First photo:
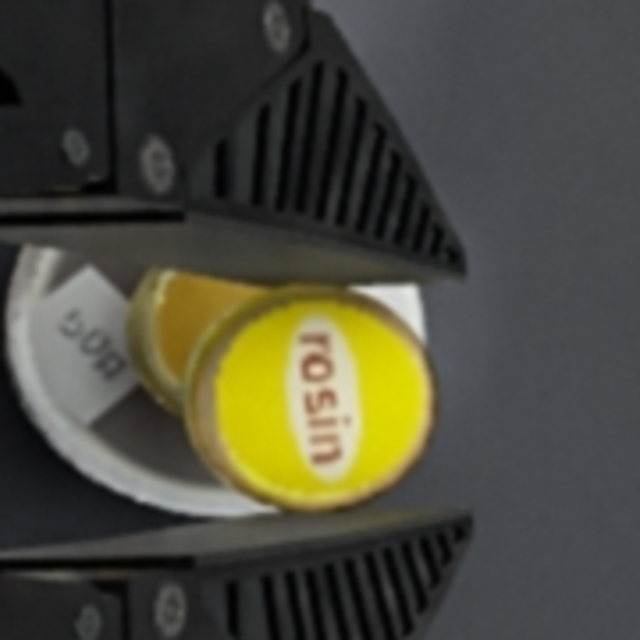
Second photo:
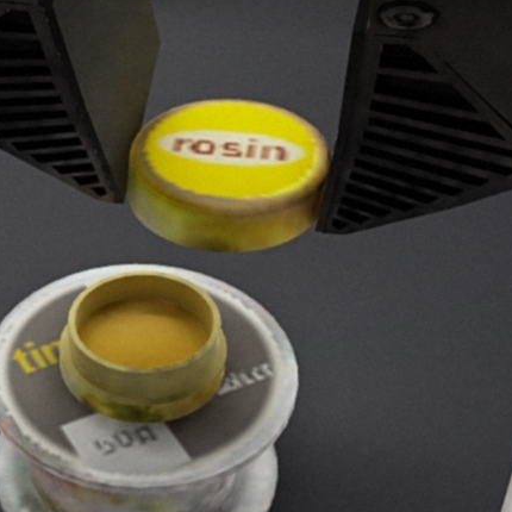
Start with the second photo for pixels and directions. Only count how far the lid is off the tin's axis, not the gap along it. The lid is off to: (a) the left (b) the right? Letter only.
b
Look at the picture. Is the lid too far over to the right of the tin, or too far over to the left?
right
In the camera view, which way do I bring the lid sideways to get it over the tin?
To the left
